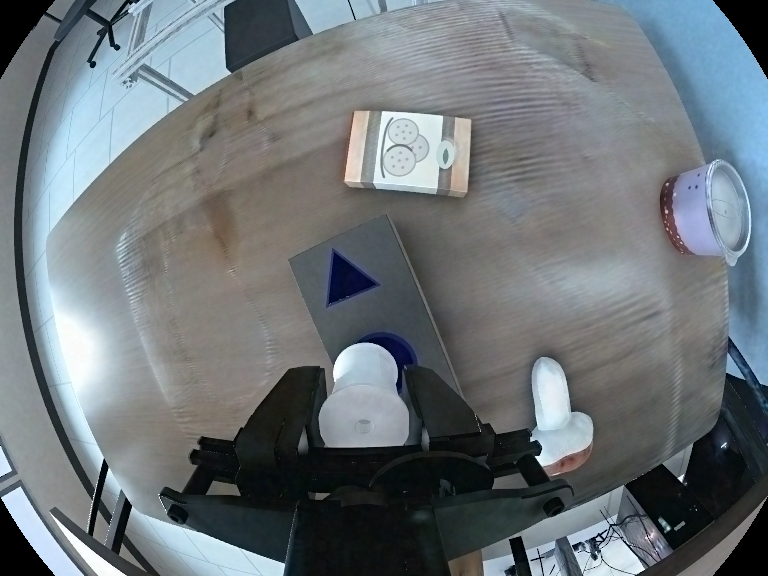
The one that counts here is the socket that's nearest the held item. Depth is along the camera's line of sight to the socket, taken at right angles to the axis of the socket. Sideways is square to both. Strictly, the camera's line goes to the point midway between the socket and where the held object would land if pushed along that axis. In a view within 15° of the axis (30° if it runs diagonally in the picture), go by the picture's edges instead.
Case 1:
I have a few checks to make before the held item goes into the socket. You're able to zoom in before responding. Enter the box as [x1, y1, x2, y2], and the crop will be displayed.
[300, 280, 450, 430]
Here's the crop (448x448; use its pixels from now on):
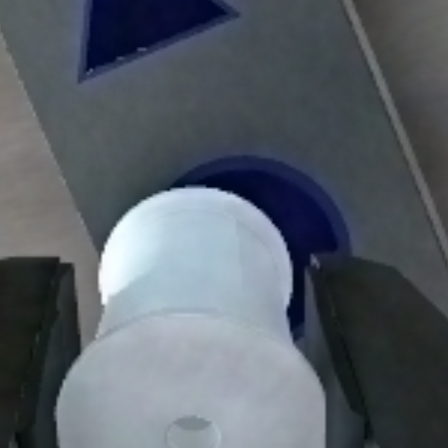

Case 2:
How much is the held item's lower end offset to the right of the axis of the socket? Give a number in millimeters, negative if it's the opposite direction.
-6.3

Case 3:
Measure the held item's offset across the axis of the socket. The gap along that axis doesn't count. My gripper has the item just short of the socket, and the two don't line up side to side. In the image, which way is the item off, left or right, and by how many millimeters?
Left, 6.3 mm

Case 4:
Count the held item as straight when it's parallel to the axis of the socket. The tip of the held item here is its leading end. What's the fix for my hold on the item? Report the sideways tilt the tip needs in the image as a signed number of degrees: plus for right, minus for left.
9°

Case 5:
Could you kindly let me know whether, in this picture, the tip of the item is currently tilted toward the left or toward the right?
The tip is tilted toward the left.

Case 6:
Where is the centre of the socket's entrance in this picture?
(247,256)

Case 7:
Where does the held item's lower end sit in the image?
(196,277)

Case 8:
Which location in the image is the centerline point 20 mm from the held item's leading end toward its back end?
(194,329)

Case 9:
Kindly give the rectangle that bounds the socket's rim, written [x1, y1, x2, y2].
[158, 169, 337, 337]

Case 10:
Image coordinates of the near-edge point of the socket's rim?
(282,176)

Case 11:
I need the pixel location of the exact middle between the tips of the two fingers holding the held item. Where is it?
(190,327)

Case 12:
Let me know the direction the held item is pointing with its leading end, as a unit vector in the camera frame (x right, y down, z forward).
[-0.05, -0.09, 0.99]

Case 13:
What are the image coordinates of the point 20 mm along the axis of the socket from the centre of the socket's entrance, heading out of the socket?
(230,301)

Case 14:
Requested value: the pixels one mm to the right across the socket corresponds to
5.9

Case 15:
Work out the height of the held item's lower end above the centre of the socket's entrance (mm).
11.9 mm

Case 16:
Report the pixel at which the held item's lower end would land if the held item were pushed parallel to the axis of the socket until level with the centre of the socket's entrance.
(208,252)

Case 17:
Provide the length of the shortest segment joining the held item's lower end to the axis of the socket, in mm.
6.6 mm
